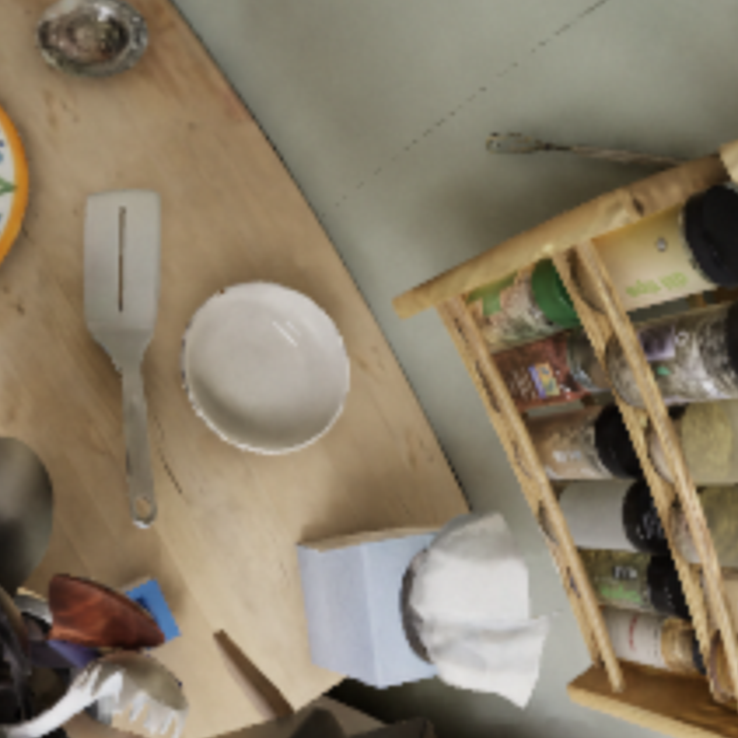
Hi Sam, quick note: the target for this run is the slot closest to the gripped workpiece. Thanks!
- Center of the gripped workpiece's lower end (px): [226, 651]
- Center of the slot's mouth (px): [146, 615]
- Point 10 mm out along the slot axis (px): [149, 616]
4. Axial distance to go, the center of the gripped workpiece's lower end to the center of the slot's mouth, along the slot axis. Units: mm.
Unclear when looking along the axis: roughly 211 to 278 mm. A look from the side would settle it.
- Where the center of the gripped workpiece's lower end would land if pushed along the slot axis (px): [145, 612]
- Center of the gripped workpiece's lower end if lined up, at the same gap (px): [227, 654]
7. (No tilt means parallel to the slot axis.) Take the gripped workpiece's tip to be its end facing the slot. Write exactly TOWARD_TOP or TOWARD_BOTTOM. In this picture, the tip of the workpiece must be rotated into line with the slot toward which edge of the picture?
TOWARD_BOTTOM
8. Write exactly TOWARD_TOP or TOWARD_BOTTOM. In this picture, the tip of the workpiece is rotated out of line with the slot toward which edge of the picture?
TOWARD_TOP
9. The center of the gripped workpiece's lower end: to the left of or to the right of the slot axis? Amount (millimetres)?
Hard to tell from this view: probably between 7.0 mm left and 5.0 mm right. A closer look or another angle would help.
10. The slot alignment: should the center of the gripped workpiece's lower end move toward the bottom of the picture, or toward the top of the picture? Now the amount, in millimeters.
Unclear from this view: somewhere between 7.0 mm up and 6.0 mm down. I'd look again from closer, or from another side.
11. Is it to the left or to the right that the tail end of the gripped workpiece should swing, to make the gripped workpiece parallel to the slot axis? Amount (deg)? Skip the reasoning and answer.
7.3 deg right
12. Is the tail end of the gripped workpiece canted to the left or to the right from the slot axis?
Left
